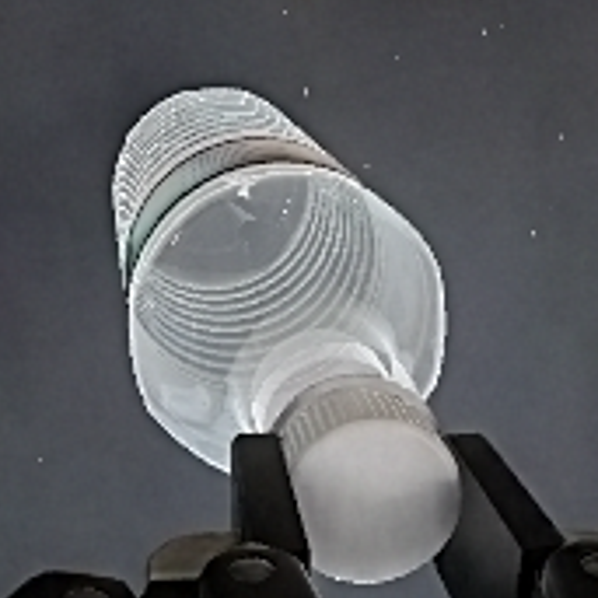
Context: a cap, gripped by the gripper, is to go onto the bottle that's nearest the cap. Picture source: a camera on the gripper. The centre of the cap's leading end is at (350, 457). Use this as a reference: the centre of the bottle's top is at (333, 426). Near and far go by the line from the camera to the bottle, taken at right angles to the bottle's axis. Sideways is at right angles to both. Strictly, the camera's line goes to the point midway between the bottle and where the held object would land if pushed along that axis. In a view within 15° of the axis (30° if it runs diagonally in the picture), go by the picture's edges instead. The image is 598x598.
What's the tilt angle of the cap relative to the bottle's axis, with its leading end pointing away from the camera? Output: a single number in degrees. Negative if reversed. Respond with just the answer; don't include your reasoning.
+1.2

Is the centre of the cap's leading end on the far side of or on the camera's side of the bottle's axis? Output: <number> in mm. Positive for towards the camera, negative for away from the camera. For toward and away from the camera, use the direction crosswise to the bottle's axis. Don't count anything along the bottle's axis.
-4.6

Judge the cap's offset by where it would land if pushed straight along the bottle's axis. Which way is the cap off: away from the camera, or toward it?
away
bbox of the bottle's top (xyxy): [261, 357, 406, 491]
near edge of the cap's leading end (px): (314, 381)
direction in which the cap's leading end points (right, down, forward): [-0.03, -0.36, 0.93]
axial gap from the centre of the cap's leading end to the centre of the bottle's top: 2.8 mm
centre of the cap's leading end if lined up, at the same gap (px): (337, 433)
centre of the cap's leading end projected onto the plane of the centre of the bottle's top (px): (347, 449)
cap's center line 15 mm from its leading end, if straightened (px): (373, 502)
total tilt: 1.4°
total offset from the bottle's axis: 4.6 mm
